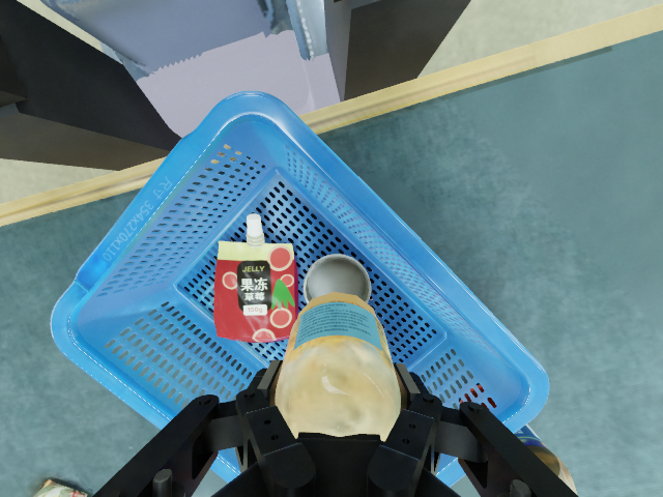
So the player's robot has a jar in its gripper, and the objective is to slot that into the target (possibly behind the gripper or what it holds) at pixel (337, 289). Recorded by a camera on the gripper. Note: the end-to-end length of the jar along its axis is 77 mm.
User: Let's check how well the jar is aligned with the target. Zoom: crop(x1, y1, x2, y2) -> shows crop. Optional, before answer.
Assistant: crop(210, 200, 450, 440)
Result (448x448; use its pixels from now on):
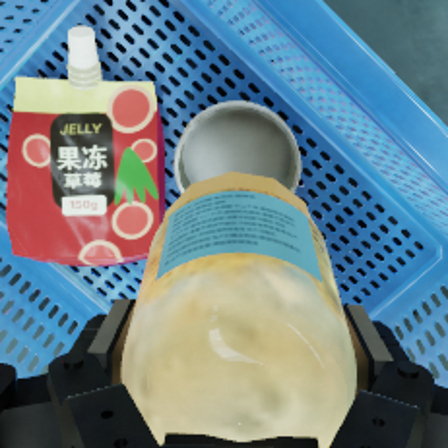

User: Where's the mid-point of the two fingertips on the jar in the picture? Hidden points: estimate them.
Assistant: (237, 330)

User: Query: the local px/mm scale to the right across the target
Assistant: 1.8

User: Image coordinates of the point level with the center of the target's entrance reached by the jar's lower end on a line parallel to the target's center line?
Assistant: (237, 173)

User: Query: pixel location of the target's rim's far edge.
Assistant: (237, 222)

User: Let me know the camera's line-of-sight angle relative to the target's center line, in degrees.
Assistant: 19°

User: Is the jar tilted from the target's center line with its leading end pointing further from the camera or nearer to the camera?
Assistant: Nearer

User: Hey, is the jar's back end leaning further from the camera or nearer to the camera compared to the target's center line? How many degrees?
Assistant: Further, 8°

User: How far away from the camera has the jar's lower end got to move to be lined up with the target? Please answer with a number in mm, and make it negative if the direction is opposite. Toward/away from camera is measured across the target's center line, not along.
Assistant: -4

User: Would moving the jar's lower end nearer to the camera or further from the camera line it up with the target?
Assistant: Nearer

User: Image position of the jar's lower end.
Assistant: (238, 242)

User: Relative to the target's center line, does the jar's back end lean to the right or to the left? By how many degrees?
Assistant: 0°

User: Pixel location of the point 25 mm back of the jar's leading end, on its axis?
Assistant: (238, 283)

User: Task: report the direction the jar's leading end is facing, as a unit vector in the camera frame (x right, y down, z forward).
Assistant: [0.02, -0.32, 0.95]

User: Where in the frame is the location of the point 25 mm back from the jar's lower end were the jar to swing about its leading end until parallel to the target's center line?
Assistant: (238, 275)

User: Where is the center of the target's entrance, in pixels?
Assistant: (237, 167)

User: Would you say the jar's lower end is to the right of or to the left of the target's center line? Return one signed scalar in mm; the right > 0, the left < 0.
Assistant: 0
